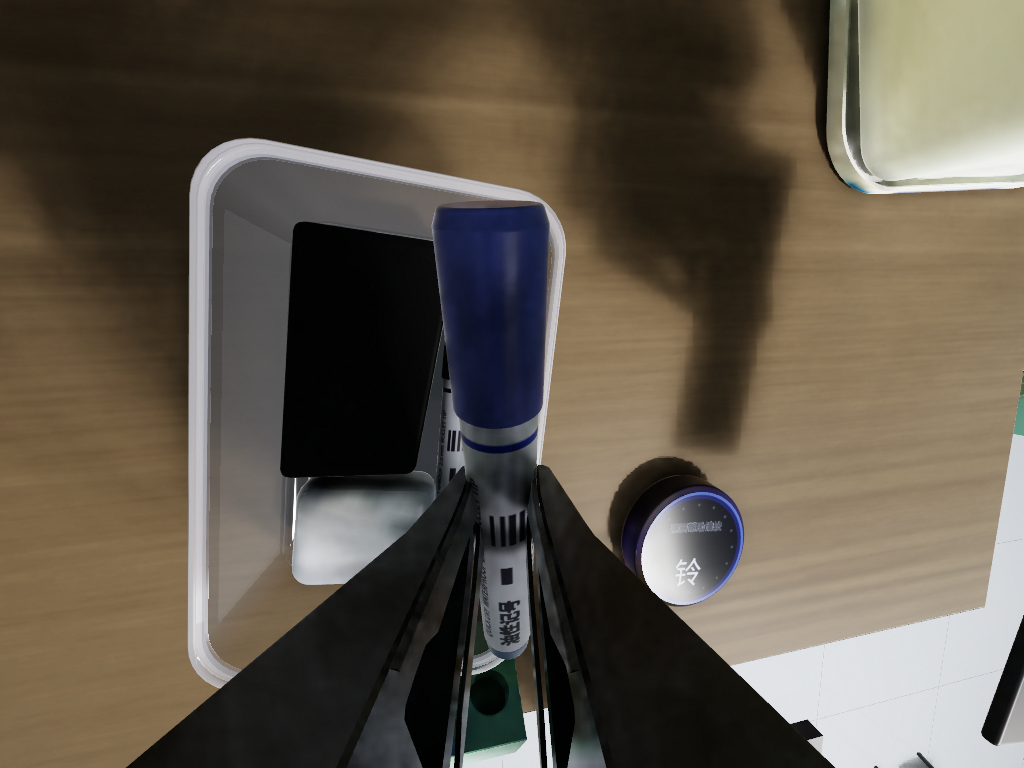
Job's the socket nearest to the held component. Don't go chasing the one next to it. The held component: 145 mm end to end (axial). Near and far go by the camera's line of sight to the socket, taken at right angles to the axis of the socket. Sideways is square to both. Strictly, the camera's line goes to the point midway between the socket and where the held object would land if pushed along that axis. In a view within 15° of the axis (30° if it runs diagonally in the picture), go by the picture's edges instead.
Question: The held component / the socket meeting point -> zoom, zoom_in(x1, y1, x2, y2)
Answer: zoom_in(350, 480, 610, 740)
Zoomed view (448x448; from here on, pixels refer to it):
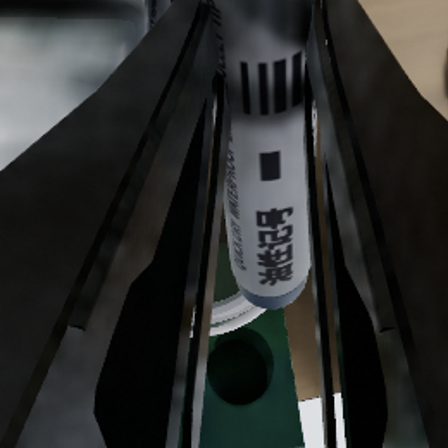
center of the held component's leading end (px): (272, 273)
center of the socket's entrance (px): (240, 364)
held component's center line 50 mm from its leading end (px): (265, 133)
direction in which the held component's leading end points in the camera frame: [0.02, 0.86, 0.52]
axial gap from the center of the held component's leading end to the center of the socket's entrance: 53.3 mm
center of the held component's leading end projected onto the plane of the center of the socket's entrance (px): (237, 349)

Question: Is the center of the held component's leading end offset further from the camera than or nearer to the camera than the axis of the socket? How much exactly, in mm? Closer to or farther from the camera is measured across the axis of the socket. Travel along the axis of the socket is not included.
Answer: further, 2.3 mm

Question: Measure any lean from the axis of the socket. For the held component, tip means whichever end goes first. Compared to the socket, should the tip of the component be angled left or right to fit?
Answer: Left.

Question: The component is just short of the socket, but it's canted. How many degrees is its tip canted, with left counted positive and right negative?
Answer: -12°
